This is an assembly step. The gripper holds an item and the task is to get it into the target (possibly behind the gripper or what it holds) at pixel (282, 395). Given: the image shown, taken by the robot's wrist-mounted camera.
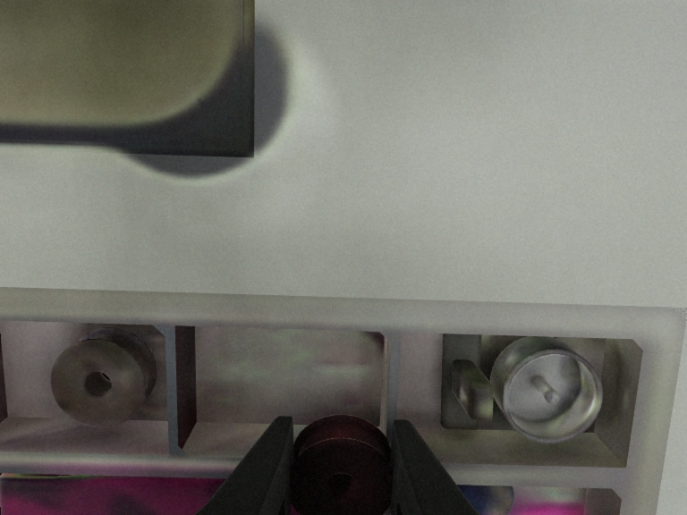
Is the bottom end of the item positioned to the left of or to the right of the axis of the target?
Right
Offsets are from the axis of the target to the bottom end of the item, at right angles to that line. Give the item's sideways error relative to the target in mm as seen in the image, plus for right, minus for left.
+13.4 mm
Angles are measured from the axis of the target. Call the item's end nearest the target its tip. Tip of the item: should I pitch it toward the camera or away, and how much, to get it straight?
Away, 6.0°
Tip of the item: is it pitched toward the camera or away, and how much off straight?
Toward, 6.0°
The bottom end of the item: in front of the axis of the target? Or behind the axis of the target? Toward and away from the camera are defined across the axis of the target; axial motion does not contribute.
Behind
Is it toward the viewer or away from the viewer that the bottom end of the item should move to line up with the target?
Toward
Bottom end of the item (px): (341, 457)
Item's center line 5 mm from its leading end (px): (341, 474)
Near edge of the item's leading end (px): (346, 414)
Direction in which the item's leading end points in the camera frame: [0.00, -0.29, 0.96]
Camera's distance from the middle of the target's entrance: 11.7 cm
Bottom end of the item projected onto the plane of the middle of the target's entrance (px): (341, 446)
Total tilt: 6.0°
